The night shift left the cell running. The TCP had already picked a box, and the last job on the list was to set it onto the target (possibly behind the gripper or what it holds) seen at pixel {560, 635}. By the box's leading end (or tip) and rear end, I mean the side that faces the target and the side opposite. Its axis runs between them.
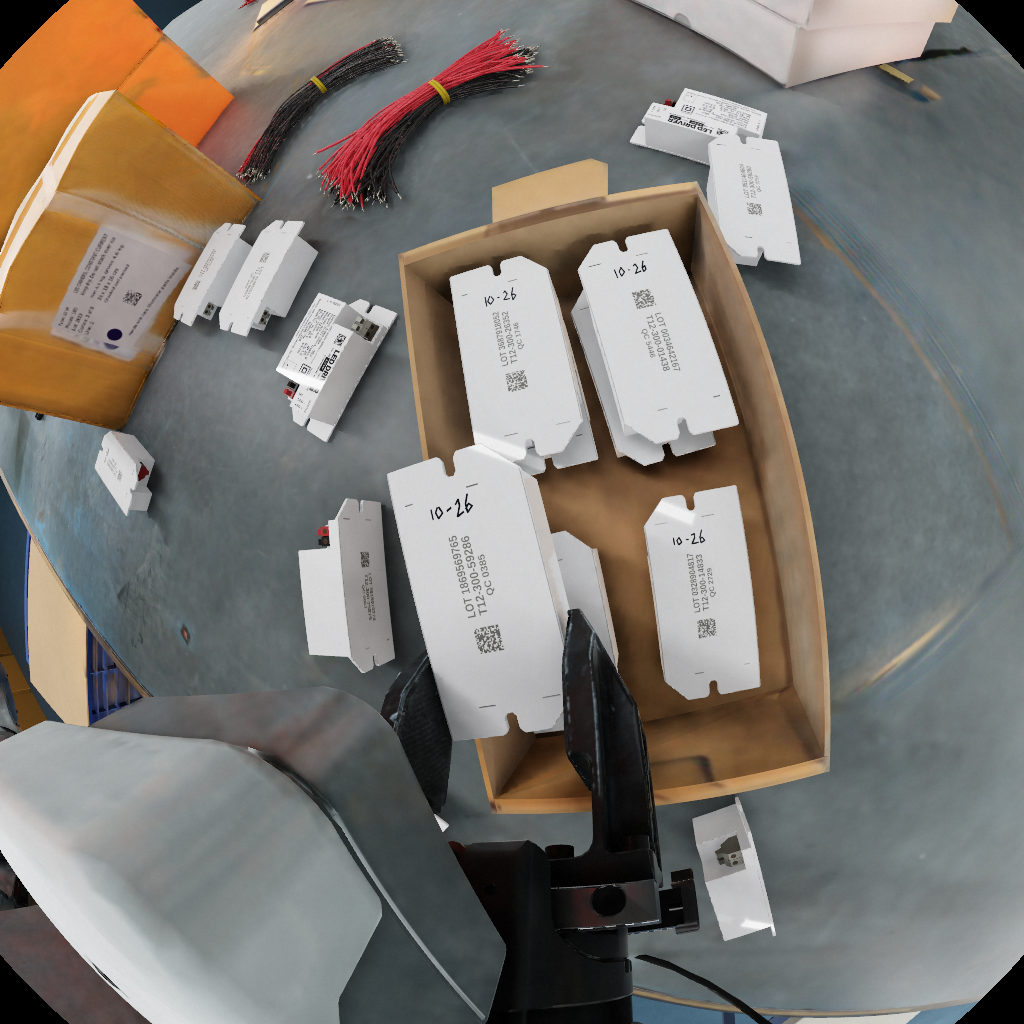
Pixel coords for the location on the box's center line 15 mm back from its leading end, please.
(490, 592)

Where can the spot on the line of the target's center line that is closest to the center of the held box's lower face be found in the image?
(543, 660)

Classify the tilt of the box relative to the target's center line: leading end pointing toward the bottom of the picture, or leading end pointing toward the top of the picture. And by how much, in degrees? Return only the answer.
0°

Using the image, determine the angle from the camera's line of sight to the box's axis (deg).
16

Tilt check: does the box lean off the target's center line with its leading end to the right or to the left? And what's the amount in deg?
1° left

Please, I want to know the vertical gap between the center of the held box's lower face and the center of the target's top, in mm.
37

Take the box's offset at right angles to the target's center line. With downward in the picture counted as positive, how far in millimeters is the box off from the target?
-24 mm

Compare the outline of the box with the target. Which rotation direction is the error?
Counterclockwise

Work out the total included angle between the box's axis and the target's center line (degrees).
1
